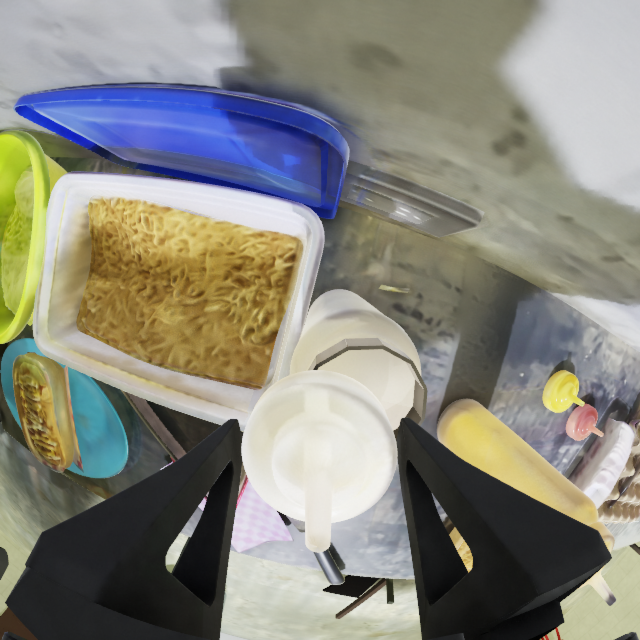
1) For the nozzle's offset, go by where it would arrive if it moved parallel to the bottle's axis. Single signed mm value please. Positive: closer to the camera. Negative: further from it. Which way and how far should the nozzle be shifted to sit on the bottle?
9.1

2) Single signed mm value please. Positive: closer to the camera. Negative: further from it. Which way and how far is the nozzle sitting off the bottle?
-9.1

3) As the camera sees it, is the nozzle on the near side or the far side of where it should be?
the far side

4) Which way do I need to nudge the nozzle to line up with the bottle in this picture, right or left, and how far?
Right, 18.3 mm

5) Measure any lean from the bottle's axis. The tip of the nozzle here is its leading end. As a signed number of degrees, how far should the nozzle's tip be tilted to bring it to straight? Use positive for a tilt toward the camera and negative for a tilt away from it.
+3°
